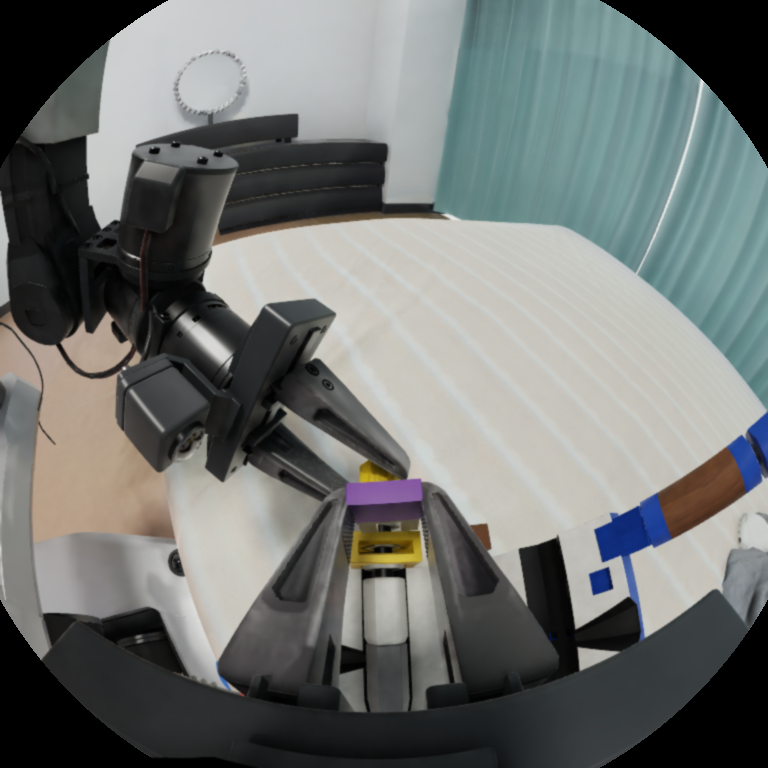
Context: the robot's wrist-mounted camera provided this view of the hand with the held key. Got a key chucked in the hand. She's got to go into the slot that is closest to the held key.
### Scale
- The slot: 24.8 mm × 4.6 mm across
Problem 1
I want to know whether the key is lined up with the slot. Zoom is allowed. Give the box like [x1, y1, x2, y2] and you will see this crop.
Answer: [340, 470, 440, 570]
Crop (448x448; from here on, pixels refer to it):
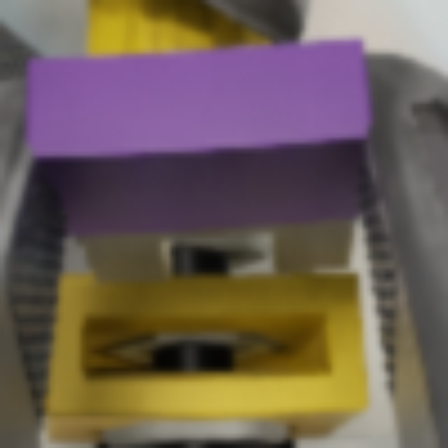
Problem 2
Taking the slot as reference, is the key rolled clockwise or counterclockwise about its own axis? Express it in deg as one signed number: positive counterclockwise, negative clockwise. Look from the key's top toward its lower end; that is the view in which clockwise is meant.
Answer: 1
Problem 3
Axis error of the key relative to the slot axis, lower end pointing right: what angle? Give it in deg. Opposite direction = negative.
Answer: 9
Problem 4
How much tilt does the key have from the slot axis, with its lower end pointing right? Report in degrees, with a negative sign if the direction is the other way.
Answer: 9
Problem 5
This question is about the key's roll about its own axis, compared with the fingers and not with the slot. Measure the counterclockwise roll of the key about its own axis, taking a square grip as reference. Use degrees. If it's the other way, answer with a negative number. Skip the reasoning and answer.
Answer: 1
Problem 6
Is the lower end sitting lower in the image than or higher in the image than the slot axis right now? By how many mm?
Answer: 6.7 mm higher
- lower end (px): [223, 268]
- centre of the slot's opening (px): [207, 347]
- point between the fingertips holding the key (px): [204, 126]
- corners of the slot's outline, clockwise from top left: [83, 317], [328, 314], [332, 373], [83, 377]
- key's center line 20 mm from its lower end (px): [213, 203]
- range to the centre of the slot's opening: 14.2 cm
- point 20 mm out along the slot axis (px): [232, 306]
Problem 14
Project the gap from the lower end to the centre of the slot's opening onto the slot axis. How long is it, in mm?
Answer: Unclear when looking along the axis: roughly 1 to 16 mm. A look from the side would help.
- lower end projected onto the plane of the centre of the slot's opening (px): [214, 285]
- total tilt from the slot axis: 10 deg
